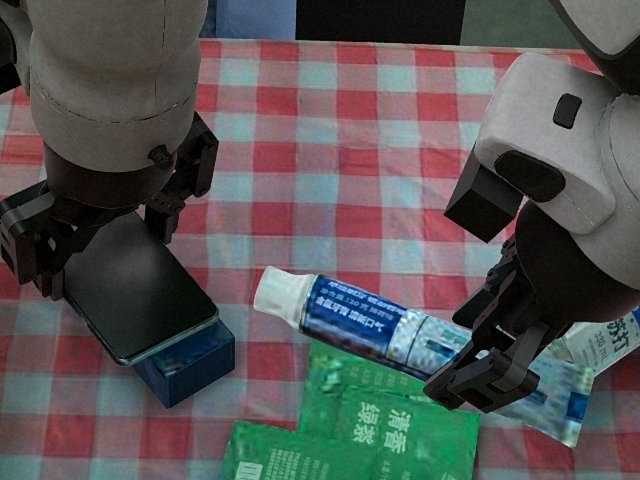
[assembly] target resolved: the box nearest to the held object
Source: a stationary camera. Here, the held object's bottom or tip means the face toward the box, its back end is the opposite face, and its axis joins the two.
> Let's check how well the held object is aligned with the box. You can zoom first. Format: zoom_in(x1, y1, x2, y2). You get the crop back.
zoom_in(0, 100, 330, 430)
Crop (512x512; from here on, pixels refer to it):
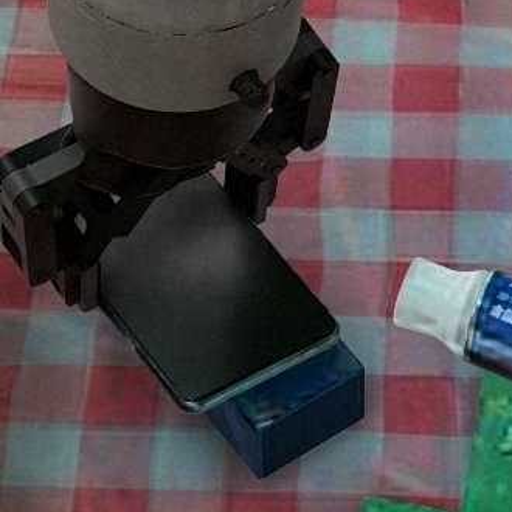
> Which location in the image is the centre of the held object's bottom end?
(164, 252)
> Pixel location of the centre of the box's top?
(207, 271)
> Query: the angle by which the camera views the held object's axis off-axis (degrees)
41 degrees
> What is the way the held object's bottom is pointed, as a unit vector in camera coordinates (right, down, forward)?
[-0.02, 0.66, 0.75]
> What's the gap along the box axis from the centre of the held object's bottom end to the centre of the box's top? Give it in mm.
20.6 mm
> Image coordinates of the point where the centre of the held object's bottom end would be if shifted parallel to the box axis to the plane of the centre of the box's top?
(168, 284)
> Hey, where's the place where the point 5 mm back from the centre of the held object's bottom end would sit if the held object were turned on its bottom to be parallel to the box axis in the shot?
(163, 244)
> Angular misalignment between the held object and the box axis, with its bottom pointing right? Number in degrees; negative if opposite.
1
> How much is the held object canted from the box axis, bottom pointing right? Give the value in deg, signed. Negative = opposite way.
1
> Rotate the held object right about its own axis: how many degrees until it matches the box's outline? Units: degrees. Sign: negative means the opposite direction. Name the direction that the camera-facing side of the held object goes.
1
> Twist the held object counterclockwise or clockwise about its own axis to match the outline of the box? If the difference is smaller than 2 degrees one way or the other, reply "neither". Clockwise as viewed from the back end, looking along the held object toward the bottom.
neither
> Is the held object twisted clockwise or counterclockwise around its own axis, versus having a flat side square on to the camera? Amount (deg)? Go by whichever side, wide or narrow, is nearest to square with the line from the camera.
counterclockwise, 25 degrees
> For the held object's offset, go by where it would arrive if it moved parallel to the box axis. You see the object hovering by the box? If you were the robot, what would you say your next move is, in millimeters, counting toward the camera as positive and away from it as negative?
-4.8 mm
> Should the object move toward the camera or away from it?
away
